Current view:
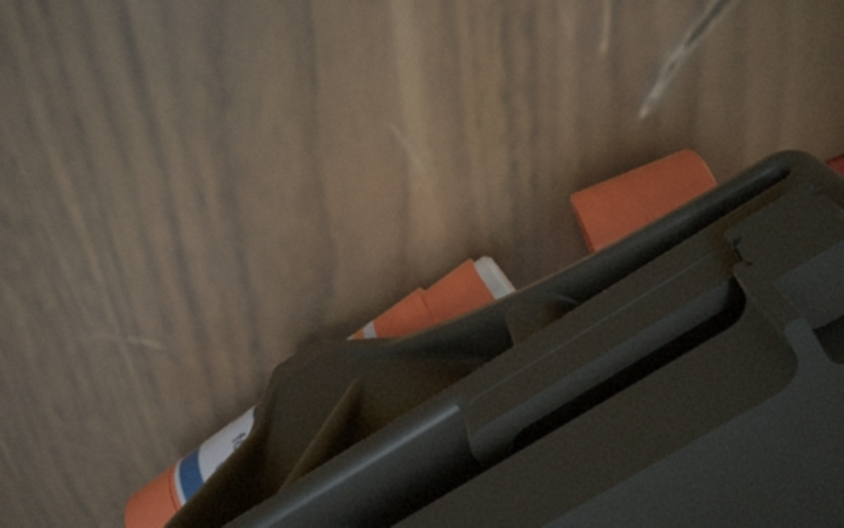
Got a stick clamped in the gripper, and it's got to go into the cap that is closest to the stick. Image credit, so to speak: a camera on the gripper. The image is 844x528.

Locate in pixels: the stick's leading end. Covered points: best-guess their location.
(516, 294)
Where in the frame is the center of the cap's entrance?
(593, 253)
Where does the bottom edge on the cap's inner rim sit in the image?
(614, 306)
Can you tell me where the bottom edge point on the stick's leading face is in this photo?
(545, 335)
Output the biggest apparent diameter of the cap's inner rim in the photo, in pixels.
114 px
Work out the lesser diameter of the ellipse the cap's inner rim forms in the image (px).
5 px
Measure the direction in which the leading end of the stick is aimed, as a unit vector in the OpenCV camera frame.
[0.81, -0.58, -0.11]
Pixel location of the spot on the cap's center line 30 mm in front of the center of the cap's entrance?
(459, 305)
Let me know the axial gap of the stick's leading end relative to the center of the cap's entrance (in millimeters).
17.8 mm
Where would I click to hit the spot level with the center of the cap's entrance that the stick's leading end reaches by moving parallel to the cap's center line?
(597, 262)
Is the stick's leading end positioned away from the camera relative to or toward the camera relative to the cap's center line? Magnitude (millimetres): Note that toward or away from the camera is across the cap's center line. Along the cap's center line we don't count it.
Hard to tell from this view: probably between 23.0 mm toward and 3.0 mm away. A closer look or another angle would help.
